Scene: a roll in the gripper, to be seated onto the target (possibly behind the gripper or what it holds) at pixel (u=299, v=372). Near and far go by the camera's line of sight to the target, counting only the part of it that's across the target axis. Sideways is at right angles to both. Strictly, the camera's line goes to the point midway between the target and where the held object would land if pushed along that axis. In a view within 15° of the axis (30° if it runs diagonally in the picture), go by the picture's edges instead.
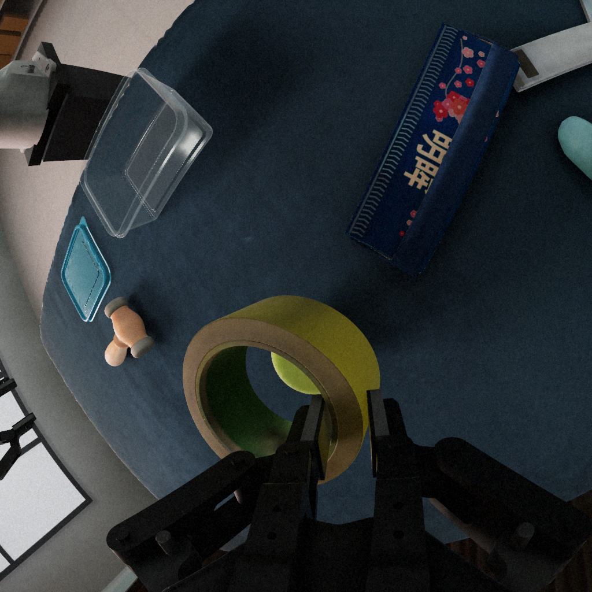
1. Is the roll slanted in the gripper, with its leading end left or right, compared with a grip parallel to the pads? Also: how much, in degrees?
13 deg right
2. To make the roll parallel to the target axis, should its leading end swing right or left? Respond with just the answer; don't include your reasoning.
Left
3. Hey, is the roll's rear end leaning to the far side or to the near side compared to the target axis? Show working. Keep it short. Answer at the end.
If it were straight, the roll would be seen about 40° from end-on
It's seen about 35° from end-on
Its rear end leans 40 - 35 = 5° to the near side, so its leading end points to the far side
Answer: Near side
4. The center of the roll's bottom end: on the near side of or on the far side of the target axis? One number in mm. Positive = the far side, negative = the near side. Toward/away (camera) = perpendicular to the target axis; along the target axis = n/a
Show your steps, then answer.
Leading end at (297, 375), target at (299, 372)
Gap along the axis ≈ 7.6 mm
Pushed straight on, it lands at (301, 369)
Its miss has a component of 4.0 px to the near side
Scale that way ≈ 1.19 px/mm
Offset = 4.0 / 1.19 = 3.4 mm
Answer: -3.4
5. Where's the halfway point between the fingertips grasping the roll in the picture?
(348, 416)
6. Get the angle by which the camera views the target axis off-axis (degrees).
39
